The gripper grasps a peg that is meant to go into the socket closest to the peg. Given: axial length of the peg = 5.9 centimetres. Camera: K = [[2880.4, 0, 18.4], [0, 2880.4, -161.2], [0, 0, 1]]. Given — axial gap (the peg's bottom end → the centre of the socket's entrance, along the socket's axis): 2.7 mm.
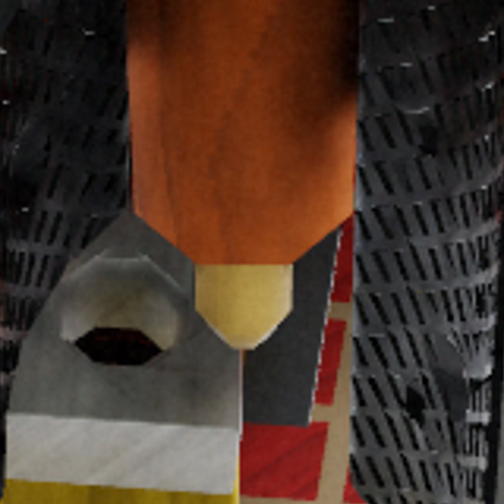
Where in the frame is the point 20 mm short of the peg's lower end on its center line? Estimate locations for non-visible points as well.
[242, 136]
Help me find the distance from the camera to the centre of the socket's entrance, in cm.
19.3 cm
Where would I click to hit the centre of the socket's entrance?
[120, 312]
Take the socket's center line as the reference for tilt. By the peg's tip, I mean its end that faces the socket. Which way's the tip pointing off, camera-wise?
Away from the camera.
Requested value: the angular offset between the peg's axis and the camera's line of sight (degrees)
35°
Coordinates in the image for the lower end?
[243, 329]
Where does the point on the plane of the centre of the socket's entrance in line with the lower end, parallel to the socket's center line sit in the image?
[239, 356]
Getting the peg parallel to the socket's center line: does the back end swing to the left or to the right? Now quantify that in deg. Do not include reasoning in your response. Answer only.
Right, 5°
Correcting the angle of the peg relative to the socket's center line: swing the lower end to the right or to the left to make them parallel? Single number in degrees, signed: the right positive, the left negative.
-5
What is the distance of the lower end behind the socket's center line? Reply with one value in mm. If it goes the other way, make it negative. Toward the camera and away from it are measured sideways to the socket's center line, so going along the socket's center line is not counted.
-2.5
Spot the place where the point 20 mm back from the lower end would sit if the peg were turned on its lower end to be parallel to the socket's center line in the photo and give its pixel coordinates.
[271, 116]
